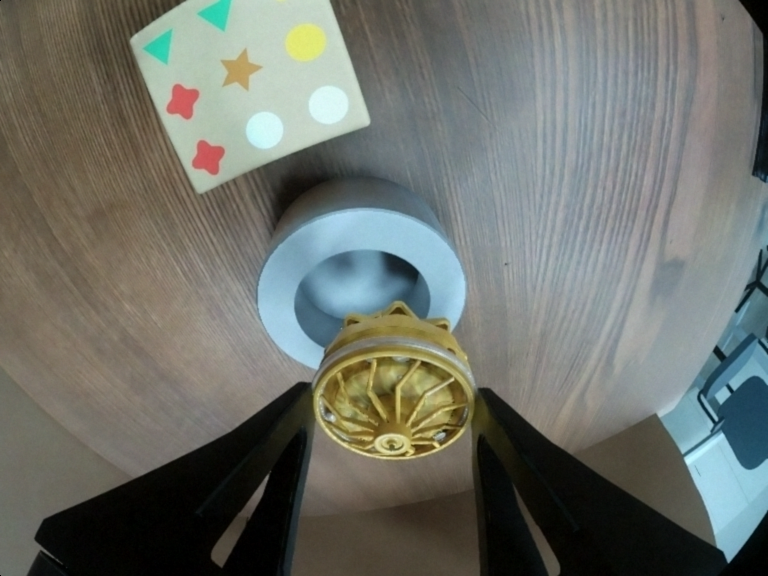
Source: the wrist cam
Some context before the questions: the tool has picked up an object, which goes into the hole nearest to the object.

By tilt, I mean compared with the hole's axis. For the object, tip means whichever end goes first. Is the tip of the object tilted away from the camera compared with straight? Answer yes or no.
yes
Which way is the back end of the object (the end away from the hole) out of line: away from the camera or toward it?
Toward it
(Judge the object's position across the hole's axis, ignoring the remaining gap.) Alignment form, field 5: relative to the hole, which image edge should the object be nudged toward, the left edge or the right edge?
Left edge
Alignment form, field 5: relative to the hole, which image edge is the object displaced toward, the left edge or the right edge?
Right edge
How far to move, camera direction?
9.5 mm toward the camera.
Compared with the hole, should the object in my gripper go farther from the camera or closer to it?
It should go closer to the camera.
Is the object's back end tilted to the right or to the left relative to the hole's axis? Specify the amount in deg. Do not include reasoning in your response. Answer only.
8° left
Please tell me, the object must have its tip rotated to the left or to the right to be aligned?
To the left.
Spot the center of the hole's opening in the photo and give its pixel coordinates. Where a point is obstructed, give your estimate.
(362, 309)
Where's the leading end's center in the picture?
(395, 362)
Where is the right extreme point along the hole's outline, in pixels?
(430, 300)
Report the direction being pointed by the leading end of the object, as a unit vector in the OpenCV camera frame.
[0.05, -0.44, 0.89]
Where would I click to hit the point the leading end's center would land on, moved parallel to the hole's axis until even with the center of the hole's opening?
(388, 324)
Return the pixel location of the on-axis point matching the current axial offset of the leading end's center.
(366, 348)
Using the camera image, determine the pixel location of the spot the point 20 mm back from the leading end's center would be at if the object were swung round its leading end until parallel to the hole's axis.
(403, 409)
